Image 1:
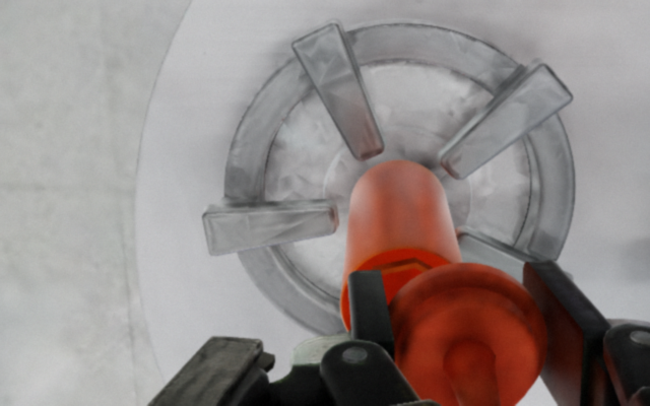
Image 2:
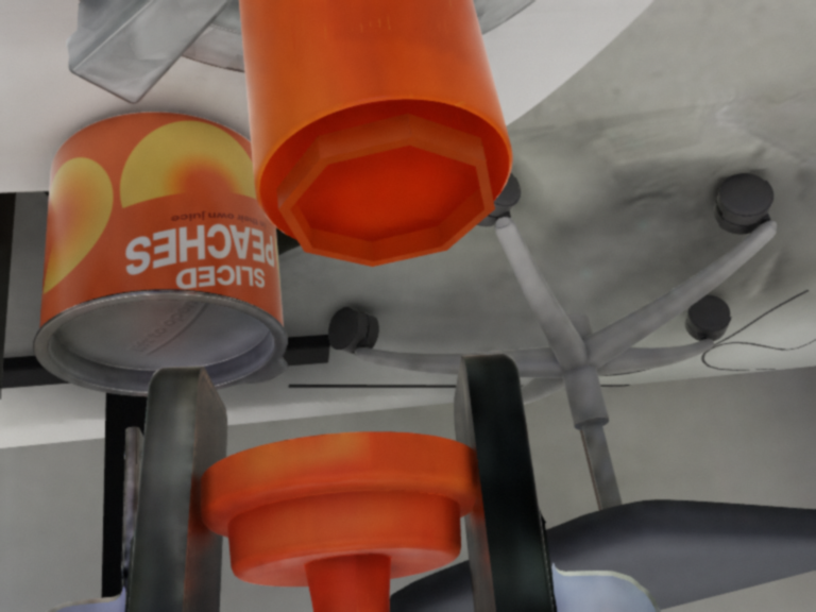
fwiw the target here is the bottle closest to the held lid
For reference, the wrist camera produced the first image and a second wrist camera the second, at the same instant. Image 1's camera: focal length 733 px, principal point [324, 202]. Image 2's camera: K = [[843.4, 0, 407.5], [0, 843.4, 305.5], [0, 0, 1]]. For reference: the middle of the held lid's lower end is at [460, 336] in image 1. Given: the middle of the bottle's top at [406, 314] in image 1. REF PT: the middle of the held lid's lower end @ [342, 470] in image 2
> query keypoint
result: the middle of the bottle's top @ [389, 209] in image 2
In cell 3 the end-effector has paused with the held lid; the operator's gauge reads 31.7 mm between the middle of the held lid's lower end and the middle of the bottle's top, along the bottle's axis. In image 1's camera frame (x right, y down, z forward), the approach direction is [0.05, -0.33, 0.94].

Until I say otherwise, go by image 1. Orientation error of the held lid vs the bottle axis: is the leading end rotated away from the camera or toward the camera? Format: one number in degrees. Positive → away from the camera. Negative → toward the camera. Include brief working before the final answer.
Leading end at [460, 336]
20 mm back along its center line: [478, 384]
If it were straight, that would be at [472, 389]
The difference has a component of 3.5 px toward the camera
At about 4.49 px/mm, that's 3.5 / 4.49 = 0.8 mm
Its back end leans asin(0.8 / 20) = 2° that way, so its leading end points away from the camera
Answer: 2
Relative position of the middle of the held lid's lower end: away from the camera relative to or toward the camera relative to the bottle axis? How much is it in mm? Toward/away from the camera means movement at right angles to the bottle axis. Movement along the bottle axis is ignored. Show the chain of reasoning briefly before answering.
Image 1: leading end at [460, 336], bottle at [406, 314]
Image 2: leading end at [342, 470], bottle at [389, 209]
Let g be the gap along the axis, d the offset away from image 1's camera, and s the offset to the right in image 1
s ≈ 11.7 mm
In image 1 it looks 5.9 mm out along the axis: 0.47 g + 0.88 d - 0.06 s = 5.9
In image 2 it looks 32.0 mm out along the axis: 0.83 g - 0.56 d + 0.04 s = 32.0
Solving: g = 31.6 mm, d = -9.4 mm
Answer: toward, 9.4 mm
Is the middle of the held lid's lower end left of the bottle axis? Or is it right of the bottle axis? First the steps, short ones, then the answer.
Leading end at [460, 336], bottle at [406, 314]
Gap along the axis ≈ 31.7 mm
Pushed straight on, it lands at [445, 275]
Its miss has a component of 45.1 px right
Scale that way ≈ 3.86 px/mm
Offset = 45.1 / 3.86 = 11.7 mm
Answer: right
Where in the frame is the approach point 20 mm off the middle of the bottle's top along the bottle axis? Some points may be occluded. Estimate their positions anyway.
[410, 353]
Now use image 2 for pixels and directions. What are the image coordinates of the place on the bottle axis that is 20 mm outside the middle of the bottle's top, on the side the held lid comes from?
[410, 342]
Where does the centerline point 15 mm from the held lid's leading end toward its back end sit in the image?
[347, 593]
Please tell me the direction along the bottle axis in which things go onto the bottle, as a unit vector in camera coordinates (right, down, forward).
[-0.14, -0.88, 0.46]
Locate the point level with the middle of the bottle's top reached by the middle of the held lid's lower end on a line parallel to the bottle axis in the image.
[320, 259]
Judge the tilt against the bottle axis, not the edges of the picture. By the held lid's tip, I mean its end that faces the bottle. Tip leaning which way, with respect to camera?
Toward the camera.
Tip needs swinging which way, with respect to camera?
Away from the camera.
